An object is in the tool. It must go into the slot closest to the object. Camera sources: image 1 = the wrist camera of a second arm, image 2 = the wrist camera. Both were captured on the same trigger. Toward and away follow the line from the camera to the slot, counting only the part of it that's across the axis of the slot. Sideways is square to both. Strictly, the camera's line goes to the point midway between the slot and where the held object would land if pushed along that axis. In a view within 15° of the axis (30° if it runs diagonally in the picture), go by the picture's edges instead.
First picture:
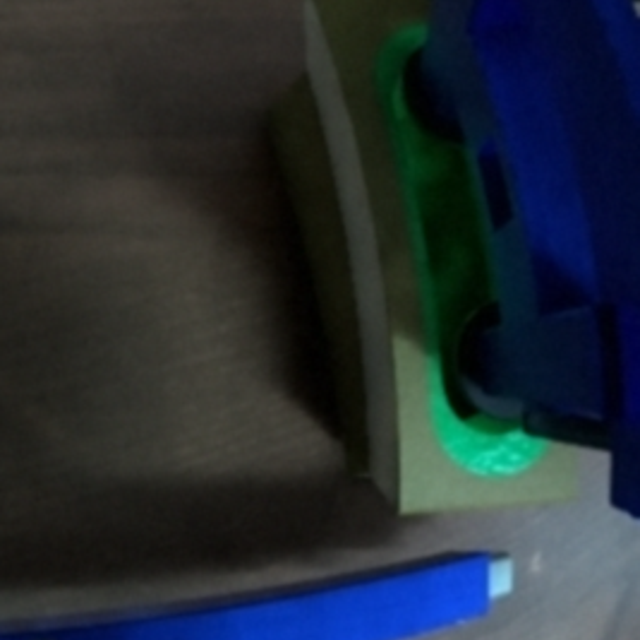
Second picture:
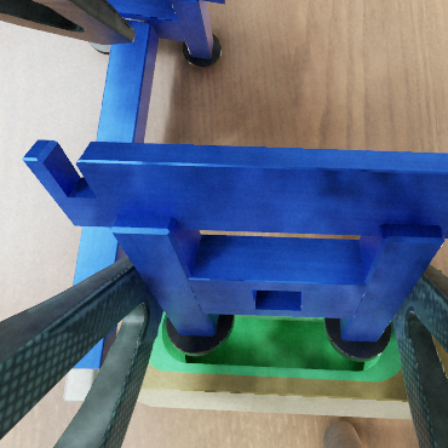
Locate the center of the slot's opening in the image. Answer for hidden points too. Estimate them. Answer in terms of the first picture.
[478, 237]
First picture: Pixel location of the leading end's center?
[482, 224]
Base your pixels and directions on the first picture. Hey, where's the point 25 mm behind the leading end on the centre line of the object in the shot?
[513, 195]
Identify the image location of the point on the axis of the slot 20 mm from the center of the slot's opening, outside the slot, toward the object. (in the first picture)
[506, 216]
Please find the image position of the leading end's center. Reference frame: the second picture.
[279, 322]
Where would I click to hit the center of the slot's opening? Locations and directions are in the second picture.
[274, 325]
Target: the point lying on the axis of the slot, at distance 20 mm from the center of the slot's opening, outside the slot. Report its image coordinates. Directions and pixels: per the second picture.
[273, 305]
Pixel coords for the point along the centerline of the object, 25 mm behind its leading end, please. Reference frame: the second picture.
[279, 292]
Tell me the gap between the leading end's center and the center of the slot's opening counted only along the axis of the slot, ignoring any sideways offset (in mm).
4
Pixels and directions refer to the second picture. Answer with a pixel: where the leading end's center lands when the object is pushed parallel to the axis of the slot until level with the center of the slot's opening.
[279, 325]
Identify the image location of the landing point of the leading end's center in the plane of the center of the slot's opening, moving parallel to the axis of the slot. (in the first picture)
[477, 228]
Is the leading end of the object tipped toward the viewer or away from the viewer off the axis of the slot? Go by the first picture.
Away
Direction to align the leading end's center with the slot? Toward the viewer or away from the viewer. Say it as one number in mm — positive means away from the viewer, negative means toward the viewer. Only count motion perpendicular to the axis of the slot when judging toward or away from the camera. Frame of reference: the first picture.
-1
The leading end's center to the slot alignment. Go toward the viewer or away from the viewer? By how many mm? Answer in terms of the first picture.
1 mm toward
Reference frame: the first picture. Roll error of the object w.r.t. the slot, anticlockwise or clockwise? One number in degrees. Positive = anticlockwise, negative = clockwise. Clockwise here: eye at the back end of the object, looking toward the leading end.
0.7
